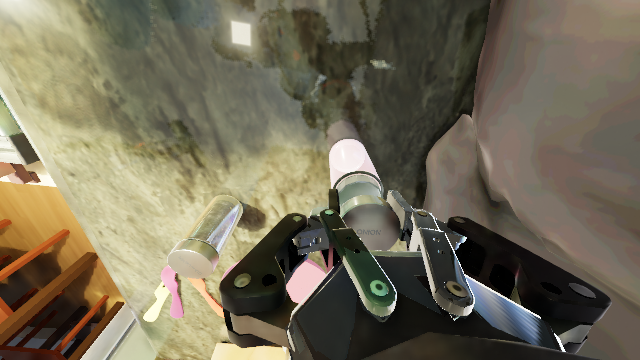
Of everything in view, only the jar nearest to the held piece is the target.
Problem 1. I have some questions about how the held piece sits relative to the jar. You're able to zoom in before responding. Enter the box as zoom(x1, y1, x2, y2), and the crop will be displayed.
zoom(330, 170, 440, 280)
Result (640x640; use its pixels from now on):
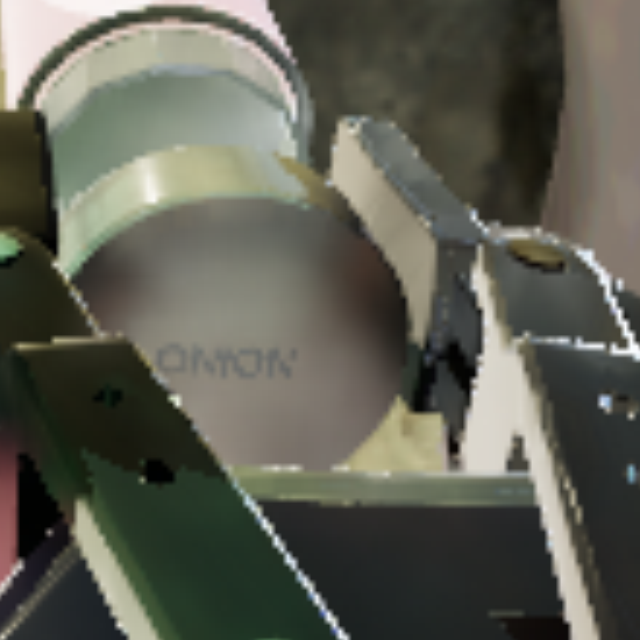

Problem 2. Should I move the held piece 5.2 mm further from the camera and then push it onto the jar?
Not yet. That move goes the wrong way. Swing the held piece's tail end 3° to the left and 9° further from the camera, pivoting on its leading end. Shift the held piece 5.2 mm nearer to the camera. Then slide it straight on.

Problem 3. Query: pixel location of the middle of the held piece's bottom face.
[203, 300]

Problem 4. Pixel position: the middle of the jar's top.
[171, 180]

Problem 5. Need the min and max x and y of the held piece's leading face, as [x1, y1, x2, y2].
[30, 142, 377, 442]

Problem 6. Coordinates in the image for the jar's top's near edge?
[141, 67]

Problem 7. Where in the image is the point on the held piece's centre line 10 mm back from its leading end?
[219, 345]

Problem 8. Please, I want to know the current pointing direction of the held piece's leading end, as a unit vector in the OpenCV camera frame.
[0.01, -0.35, 0.94]

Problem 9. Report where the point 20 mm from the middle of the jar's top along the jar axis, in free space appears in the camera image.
[197, 276]

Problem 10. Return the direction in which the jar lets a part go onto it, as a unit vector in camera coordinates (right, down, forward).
[0.01, -0.50, 0.86]

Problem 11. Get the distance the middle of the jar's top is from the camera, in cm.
16.9 cm

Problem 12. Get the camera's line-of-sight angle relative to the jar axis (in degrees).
37°

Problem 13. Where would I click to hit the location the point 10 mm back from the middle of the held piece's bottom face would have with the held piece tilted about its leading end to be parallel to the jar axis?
[218, 357]

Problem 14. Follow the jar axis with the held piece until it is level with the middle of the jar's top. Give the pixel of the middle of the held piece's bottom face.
[179, 209]
